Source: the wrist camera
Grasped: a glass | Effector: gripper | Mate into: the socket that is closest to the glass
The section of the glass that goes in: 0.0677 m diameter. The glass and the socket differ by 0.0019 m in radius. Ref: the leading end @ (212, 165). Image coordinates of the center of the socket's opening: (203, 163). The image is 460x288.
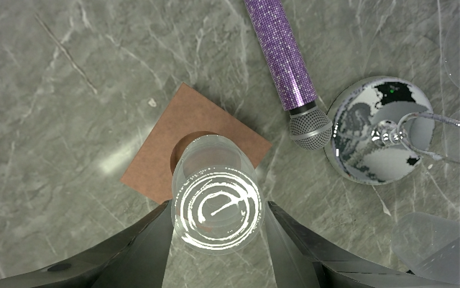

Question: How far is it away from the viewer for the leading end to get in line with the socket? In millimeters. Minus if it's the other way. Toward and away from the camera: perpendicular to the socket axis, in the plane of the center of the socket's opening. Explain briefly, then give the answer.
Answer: Leading end at (212, 165), socket at (203, 163)
Gap along the axis ≈ 1.5 mm
Pushed straight in, it lands at (212, 165)
Its miss has a component of 0.9 px away from the viewer
Scale that way ≈ 0.9 px/mm
Offset = 0.9 / 0.9 = 1.0 mm
So: -1.0
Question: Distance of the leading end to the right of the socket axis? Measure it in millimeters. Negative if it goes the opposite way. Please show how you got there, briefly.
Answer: Leading end at (212, 165), socket at (203, 163)
Gap along the axis ≈ 1.5 mm
Pushed straight in, it lands at (212, 165)
Its miss has a component of 8.7 px to the right
Scale that way ≈ 0.93 px/mm
Offset = 8.7 / 0.93 = 9.4 mm
So: 9.4
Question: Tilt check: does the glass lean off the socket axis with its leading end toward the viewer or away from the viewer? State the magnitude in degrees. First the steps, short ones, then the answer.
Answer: If it were straight, the glass would be seen about 16° from end-on
It's seen about 14° from end-on
Its back end leans 16 - 14 = 2° toward the viewer, so its leading end points away from the viewer
So: 2 deg away
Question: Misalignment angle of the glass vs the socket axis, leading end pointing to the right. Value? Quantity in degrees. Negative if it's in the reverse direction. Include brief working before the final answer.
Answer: Leading end at (212, 165)
50 mm back along its center line: (214, 179)
If it were straight, that would be at (212, 181)
The difference has a component of 2.0 px to the right
At about 1.17 px/mm, that's 2.0 / 1.17 = 1.7 mm
Its back end leans asin(1.7 / 50) = 2° that way, so its leading end points to the left
So: -2
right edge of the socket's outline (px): (236, 165)
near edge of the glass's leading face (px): (214, 134)
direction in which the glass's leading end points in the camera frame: [-0.11, -0.14, 0.98]
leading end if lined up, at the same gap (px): (203, 164)
